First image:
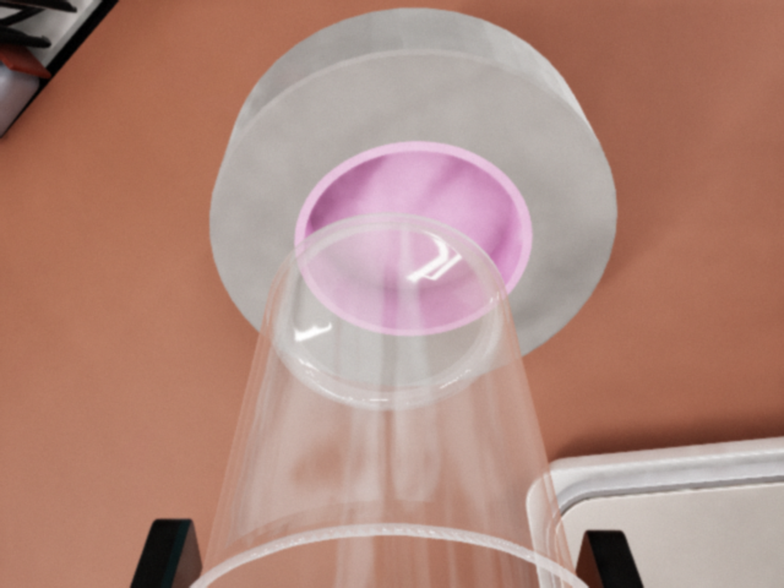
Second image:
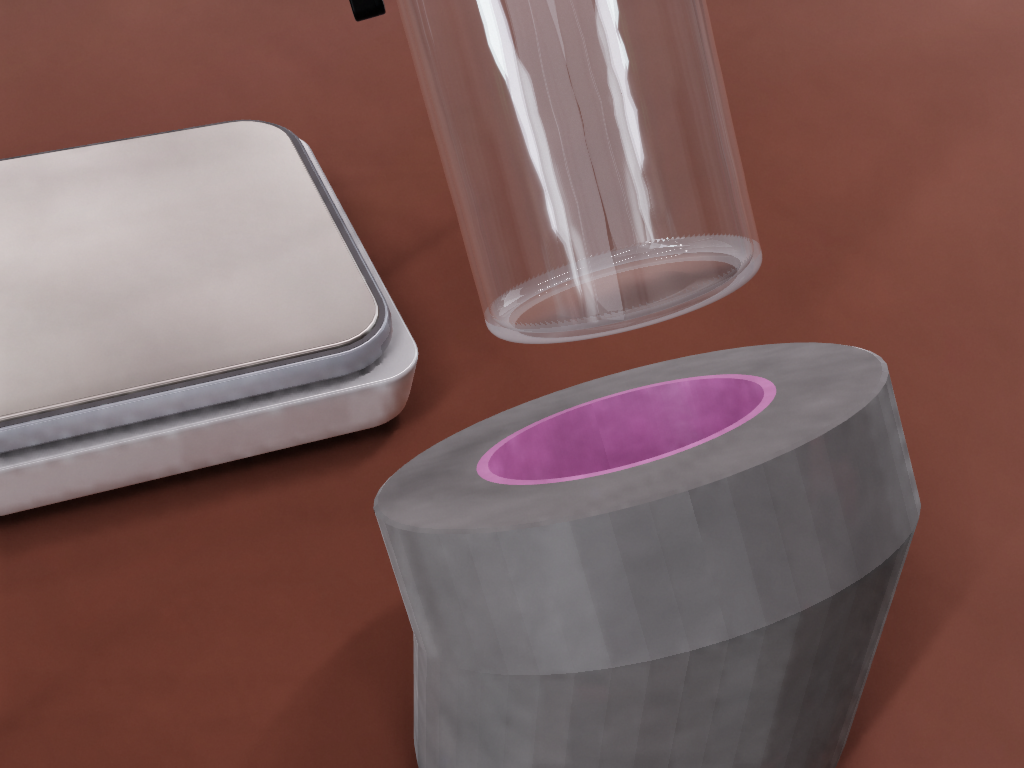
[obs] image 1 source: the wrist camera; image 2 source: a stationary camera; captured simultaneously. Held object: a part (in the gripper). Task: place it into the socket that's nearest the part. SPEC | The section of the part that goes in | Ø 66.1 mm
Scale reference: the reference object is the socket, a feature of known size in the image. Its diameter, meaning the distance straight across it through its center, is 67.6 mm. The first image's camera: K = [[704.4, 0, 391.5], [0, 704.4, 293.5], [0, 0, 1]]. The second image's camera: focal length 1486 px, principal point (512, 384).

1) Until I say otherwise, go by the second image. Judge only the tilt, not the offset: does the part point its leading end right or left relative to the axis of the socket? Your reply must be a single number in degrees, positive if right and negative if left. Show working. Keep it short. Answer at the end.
Leading end at (625, 297)
50 mm back along its center line: (572, 88)
If it were straight, that would be at (567, 88)
The difference has a component of 5.5 px right
At about 4.43 px/mm, that's 5.5 / 4.43 = 1.2 mm
Its tail end leans asin(1.2 / 50) = 1° that way, so its leading end points left
=> -1
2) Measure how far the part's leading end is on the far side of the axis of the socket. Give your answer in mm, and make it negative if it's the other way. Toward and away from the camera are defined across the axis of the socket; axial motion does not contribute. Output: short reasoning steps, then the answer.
The second image: leading end at (625, 297), socket at (624, 426)
The first image: leading end at (388, 313), socket at (413, 249)
Let g be the gap along the axis, d the offset away from the second image's camera, and s the offset to the right in the second image
s ≈ 8.3 mm
In the second image it looks 28.9 mm out along the axis: 0.97 g + 0.24 d = 28.9
In the first image it looks 17.2 mm out along the axis: 0.59 g + 0.8 d - 0.14 s = 17.2
Solving: g = 29.5 mm, d = 1.2 mm
=> 1.2
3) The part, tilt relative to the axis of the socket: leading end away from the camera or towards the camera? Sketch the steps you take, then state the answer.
If it were straight, the part would be seen about 81° from end-on
It's seen about 76° from end-on
Its tail end leans 81 - 76 = 5° towards the camera, so its leading end points away from the camera
=> Away
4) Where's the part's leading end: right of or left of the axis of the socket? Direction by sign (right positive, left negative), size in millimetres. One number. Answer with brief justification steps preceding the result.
Leading end at (625, 297), socket at (624, 426)
Gap along the axis ≈ 29.5 mm
Pushed straight in, it lands at (657, 415)
Its miss has a component of 35.1 px right
Scale that way ≈ 4.21 px/mm
Offset = 35.1 / 4.21 = 8.3 mm
=> 8.3
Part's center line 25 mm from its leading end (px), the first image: (388, 372)
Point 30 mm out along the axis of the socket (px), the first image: (418, 312)
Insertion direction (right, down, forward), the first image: [-0.02, -0.63, 0.77]
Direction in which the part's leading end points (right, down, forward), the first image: [0.00, -0.57, 0.82]
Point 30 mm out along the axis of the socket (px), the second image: (590, 306)
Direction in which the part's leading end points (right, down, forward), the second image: [0.26, 0.93, 0.27]
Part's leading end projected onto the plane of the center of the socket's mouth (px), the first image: (386, 250)
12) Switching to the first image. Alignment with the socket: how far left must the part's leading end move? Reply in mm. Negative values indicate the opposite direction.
-8.4
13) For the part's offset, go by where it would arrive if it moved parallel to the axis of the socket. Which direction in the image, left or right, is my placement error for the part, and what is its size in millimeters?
Left, 8.4 mm
